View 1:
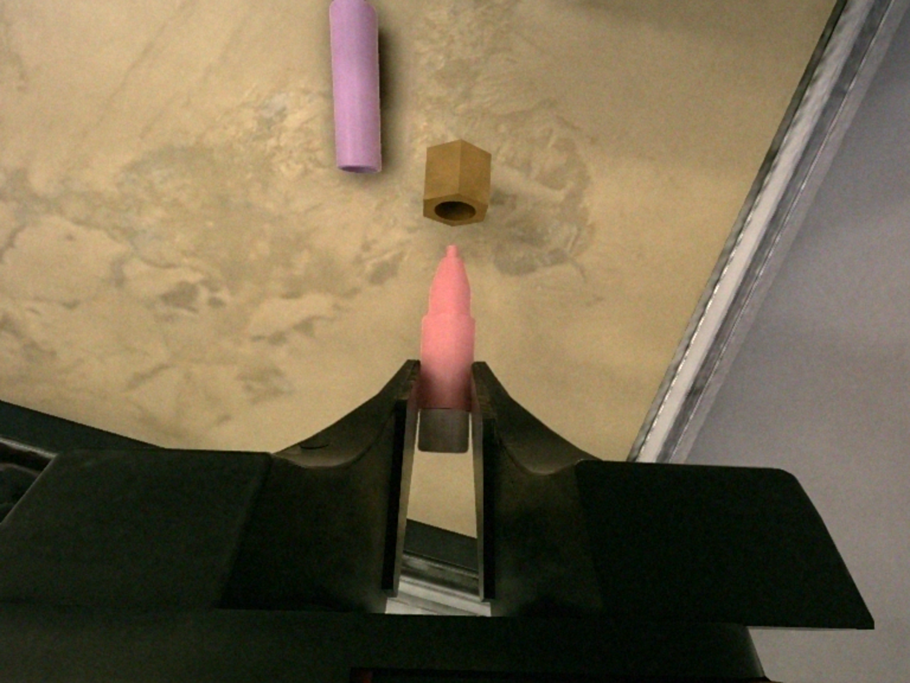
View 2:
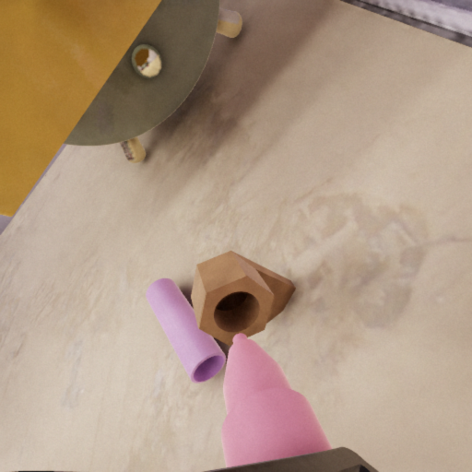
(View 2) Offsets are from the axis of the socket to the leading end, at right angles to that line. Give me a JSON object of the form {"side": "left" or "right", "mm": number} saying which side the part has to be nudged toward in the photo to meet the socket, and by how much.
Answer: {"side": "right", "mm": 2.6}

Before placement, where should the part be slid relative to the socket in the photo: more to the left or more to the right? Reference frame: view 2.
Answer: It should be slid more to the right.

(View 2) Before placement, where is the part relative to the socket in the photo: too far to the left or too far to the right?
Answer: It's too far to the left.

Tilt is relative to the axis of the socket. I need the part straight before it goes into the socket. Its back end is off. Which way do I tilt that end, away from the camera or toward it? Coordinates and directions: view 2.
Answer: Away from the camera.

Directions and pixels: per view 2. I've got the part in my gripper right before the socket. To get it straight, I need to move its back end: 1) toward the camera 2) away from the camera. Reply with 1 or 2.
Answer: 2

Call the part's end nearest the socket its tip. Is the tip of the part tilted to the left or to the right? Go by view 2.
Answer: The tip is tilted to the right.

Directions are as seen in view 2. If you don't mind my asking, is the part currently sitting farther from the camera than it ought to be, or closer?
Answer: closer

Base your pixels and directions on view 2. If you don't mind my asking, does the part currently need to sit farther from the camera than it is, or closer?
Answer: farther
